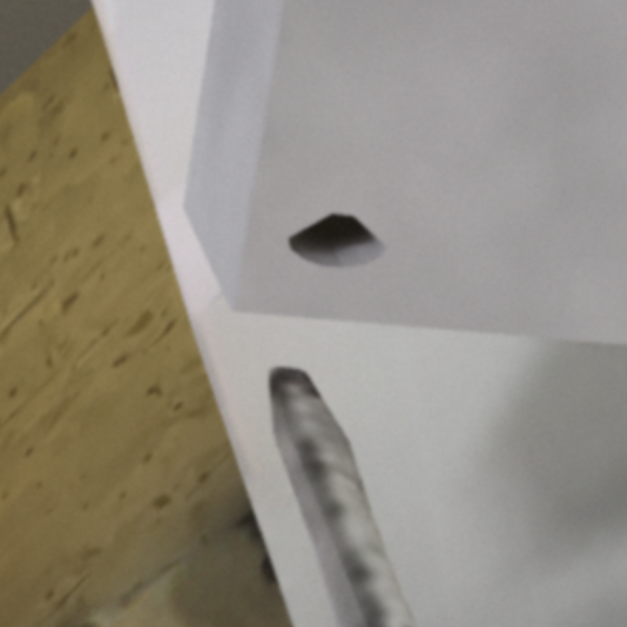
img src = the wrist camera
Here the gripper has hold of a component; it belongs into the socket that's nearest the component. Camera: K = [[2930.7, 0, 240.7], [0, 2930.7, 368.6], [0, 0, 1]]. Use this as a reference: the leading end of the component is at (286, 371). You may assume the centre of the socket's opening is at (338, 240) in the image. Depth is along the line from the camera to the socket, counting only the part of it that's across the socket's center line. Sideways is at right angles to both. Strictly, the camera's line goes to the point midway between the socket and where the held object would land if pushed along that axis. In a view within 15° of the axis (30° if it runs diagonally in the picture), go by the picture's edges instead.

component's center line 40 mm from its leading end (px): (372, 602)
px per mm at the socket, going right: 12.6
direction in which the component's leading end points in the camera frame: [-0.12, -0.37, 0.92]
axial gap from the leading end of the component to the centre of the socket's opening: 10.2 mm
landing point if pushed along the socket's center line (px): (263, 323)
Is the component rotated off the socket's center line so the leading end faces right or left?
right
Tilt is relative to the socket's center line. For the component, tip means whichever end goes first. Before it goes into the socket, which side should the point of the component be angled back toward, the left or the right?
It should be angled back toward the left.
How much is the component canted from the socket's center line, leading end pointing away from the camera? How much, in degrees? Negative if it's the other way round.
2
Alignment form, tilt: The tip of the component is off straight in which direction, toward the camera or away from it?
The tip is off straight by 2° away from the camera.
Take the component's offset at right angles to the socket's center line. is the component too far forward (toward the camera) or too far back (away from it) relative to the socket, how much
too far back, 3.2 mm
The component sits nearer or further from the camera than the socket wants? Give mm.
Further, 3.2 mm.
